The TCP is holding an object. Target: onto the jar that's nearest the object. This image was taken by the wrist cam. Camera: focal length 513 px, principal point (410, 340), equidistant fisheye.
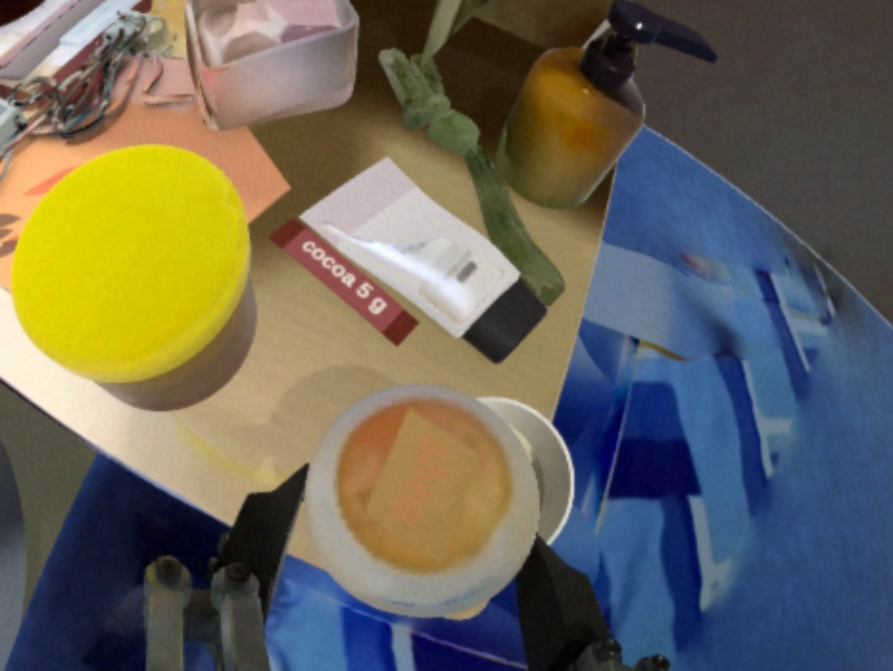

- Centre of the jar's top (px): (497, 481)
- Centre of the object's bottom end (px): (417, 504)
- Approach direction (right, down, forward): [-0.18, 0.35, 0.92]
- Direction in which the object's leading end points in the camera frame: [-0.22, 0.46, 0.86]
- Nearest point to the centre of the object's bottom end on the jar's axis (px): (512, 477)
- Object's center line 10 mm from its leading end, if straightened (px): (423, 503)
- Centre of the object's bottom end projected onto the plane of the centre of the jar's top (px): (408, 506)
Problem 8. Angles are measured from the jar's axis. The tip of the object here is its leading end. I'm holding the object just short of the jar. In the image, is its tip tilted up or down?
Down
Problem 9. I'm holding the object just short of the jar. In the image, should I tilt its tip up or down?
Up
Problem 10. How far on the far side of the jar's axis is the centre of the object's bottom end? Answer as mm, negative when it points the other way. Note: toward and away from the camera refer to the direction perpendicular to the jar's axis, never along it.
-32.8
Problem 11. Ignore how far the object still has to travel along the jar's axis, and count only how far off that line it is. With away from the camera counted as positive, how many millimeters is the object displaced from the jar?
-32.8 mm
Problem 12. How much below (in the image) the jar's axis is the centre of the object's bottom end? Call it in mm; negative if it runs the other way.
1.2
